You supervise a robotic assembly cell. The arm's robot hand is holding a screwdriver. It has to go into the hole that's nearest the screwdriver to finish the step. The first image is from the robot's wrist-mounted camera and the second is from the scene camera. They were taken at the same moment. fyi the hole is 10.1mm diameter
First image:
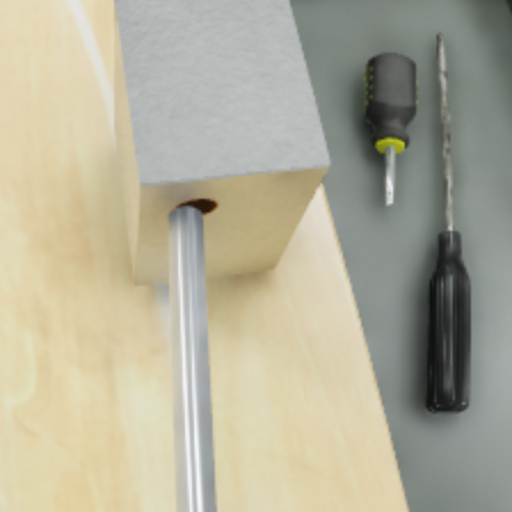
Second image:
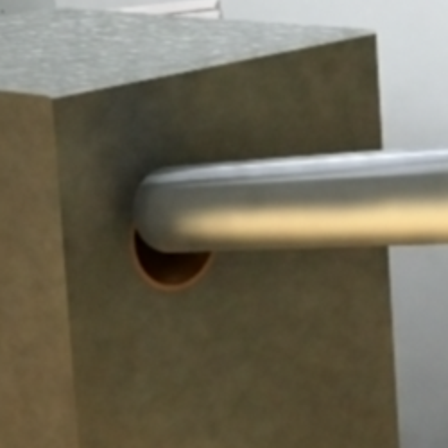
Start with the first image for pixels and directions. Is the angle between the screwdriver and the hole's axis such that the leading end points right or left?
Right

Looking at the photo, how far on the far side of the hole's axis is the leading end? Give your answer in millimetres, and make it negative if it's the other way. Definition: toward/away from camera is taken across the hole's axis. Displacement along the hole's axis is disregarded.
-3

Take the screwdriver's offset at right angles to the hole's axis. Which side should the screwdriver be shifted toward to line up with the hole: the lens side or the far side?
the far side

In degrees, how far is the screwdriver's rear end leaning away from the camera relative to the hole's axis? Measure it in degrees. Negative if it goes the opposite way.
-10
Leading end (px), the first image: [185, 214]
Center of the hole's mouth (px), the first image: [195, 208]
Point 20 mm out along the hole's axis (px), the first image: [209, 290]
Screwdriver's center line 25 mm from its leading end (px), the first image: [188, 315]
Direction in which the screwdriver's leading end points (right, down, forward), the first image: [-0.03, -0.84, 0.54]
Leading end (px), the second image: [167, 209]
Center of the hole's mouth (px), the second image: [176, 232]
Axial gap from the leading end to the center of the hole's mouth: 2 mm
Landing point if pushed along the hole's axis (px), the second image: [149, 207]
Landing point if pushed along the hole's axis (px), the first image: [183, 204]
